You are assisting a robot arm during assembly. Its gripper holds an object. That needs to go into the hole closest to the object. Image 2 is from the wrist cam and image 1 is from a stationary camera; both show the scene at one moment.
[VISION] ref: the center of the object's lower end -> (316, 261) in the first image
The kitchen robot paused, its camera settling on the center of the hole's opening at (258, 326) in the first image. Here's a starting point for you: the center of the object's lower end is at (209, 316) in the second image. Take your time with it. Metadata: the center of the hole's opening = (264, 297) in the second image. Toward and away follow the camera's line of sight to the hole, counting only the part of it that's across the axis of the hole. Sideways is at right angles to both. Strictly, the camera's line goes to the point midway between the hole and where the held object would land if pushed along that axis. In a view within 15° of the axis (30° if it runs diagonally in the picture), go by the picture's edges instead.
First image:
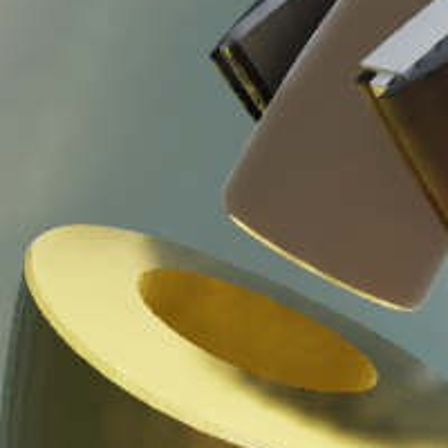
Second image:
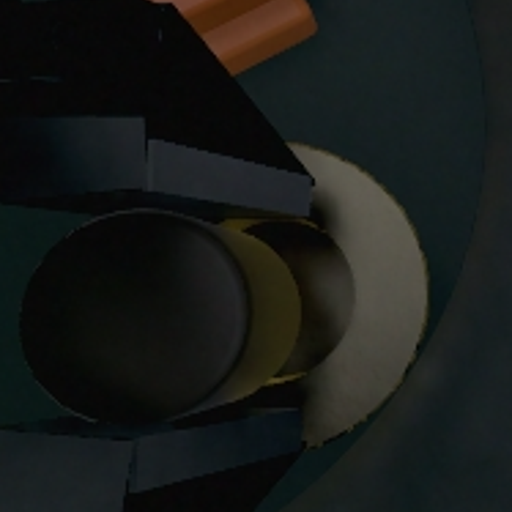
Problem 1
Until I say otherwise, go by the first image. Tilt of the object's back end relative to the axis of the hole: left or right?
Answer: right
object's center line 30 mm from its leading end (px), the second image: (144, 316)
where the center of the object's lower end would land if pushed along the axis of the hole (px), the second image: (218, 315)
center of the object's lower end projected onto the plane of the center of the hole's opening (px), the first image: (292, 324)
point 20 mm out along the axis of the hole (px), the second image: (245, 296)

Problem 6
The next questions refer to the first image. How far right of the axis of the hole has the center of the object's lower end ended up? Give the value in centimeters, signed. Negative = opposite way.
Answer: 0.38
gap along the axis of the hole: 0.82 cm
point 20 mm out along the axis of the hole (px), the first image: (327, 154)

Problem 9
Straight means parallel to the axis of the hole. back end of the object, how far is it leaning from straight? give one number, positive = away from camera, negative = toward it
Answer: +3°

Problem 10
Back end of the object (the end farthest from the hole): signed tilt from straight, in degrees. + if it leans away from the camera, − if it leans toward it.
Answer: 3°

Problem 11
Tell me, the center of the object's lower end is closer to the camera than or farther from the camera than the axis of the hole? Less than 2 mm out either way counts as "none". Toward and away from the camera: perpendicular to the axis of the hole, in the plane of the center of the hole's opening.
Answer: farther
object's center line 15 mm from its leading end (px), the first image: (374, 150)

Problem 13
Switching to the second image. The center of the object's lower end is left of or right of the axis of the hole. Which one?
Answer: left
